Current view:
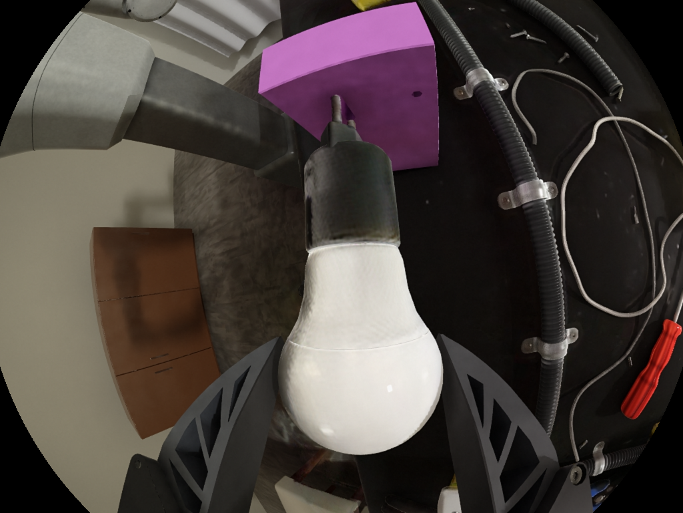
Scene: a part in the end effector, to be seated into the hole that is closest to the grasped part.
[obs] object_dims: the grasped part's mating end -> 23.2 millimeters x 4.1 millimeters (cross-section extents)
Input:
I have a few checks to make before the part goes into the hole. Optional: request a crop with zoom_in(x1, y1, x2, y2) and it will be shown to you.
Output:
zoom_in(230, 40, 500, 310)
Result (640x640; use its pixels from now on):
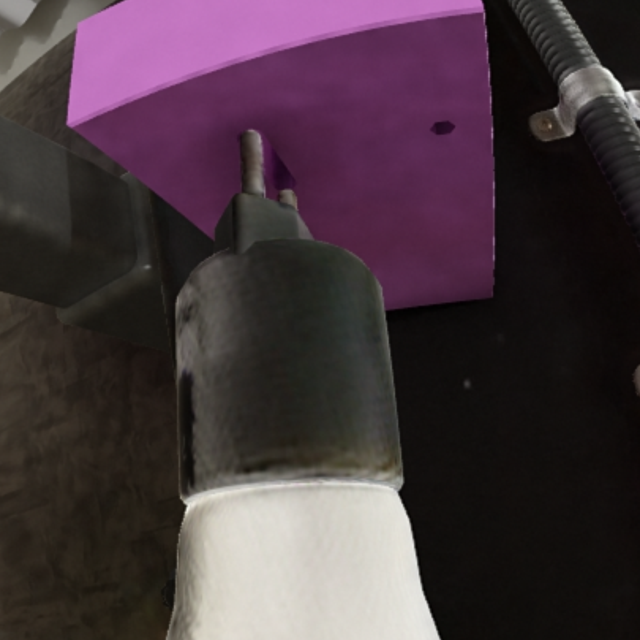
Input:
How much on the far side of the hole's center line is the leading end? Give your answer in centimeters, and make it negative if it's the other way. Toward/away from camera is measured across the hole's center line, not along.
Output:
-0.28
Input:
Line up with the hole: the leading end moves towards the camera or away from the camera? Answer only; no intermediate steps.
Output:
away
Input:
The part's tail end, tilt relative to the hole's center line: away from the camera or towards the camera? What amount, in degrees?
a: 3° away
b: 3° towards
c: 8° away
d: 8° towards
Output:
d
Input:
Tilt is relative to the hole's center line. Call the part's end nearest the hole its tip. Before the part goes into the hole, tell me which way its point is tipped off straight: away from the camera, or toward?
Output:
Away
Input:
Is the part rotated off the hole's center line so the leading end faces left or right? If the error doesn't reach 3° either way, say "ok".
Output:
ok
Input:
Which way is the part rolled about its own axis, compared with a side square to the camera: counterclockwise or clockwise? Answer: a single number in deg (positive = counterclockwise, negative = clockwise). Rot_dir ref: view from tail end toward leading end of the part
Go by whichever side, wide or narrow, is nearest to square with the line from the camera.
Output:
+18
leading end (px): x=269, y=166
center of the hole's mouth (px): x=268, y=162
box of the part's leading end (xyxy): [239, 128, 294, 199]
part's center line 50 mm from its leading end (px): x=288, y=417
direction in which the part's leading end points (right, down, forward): [-0.06, -0.99, 0.13]
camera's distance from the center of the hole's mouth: 11.9 cm
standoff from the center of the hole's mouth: 0.27 cm
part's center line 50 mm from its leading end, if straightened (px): x=291, y=426
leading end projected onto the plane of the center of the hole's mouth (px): x=267, y=154
